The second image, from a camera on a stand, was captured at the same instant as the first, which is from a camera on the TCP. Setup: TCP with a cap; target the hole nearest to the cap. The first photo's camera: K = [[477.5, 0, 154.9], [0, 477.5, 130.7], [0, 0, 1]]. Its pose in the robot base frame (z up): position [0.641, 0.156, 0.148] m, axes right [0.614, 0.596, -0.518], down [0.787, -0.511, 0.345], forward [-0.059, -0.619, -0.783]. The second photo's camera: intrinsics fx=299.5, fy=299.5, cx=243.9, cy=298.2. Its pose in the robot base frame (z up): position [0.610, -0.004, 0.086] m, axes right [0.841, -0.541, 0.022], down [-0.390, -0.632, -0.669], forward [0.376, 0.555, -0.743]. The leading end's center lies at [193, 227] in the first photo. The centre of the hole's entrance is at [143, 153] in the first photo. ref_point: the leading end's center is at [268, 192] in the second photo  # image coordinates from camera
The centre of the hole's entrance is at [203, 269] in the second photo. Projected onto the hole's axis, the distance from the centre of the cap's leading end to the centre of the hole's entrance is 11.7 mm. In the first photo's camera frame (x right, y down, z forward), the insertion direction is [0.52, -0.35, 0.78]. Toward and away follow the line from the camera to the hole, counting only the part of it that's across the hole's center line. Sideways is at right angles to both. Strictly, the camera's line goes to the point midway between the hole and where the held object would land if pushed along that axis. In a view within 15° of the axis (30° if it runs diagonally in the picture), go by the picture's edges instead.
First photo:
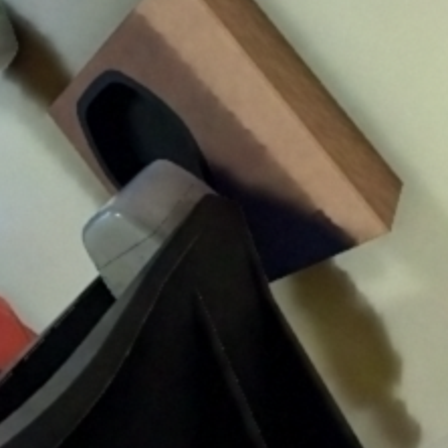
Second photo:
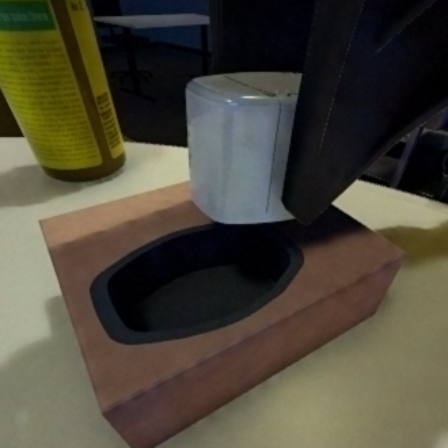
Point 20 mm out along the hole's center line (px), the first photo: [107, 179]
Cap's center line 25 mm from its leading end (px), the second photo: [282, 91]
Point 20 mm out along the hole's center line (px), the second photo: [196, 204]
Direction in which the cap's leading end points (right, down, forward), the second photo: [-0.08, 0.71, 0.70]
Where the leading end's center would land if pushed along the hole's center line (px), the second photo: [265, 226]
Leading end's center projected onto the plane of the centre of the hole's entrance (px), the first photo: [210, 208]
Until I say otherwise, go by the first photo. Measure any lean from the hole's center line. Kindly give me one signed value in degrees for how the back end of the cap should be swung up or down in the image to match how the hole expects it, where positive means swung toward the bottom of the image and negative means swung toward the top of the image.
-4°
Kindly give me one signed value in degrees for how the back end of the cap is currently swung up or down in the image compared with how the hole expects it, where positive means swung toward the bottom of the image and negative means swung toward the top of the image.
+4°
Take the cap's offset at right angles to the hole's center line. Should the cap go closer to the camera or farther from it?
Farther
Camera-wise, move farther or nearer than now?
Farther
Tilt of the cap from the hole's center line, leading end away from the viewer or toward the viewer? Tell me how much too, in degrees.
Away, 1 deg
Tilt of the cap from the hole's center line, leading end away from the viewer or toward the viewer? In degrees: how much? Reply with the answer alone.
Away, 1 deg
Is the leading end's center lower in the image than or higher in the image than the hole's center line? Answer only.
Lower
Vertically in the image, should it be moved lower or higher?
Higher
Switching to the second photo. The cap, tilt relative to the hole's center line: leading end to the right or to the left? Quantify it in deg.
Left, 3 deg
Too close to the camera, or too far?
Too far.
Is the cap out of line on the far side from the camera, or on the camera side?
On the far side from the camera, 20.8 mm.
